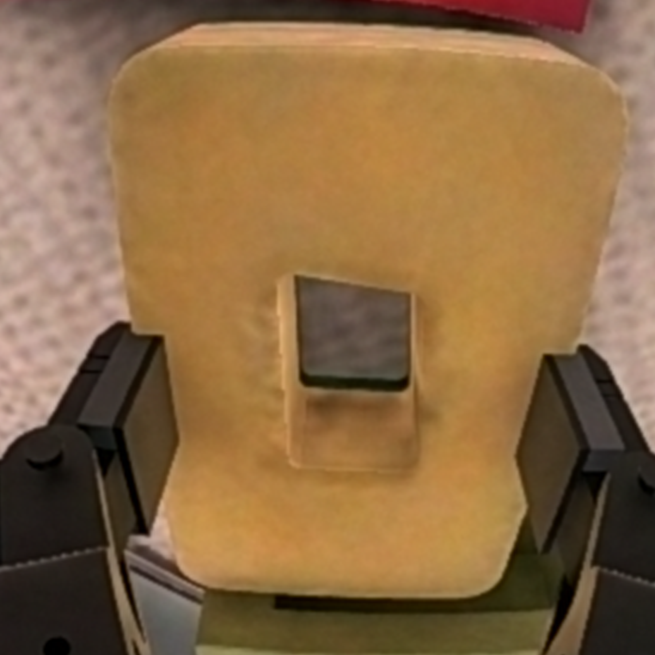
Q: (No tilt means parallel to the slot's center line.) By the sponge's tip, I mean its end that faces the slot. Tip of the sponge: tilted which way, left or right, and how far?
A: 2° to the right
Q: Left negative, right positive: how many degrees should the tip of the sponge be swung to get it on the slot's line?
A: -2°
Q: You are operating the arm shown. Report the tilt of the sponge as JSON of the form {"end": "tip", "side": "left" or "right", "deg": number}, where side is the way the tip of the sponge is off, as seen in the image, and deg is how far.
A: {"end": "tip", "side": "right", "deg": 2}
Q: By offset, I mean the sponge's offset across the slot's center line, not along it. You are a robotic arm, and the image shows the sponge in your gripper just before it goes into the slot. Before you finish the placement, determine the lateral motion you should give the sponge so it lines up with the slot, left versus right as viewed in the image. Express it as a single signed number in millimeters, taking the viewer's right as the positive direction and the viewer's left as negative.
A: +21 mm
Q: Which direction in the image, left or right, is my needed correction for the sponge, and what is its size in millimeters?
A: Right, 21 mm
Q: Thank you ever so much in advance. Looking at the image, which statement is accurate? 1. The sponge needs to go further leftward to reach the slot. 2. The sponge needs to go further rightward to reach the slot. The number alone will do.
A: 2
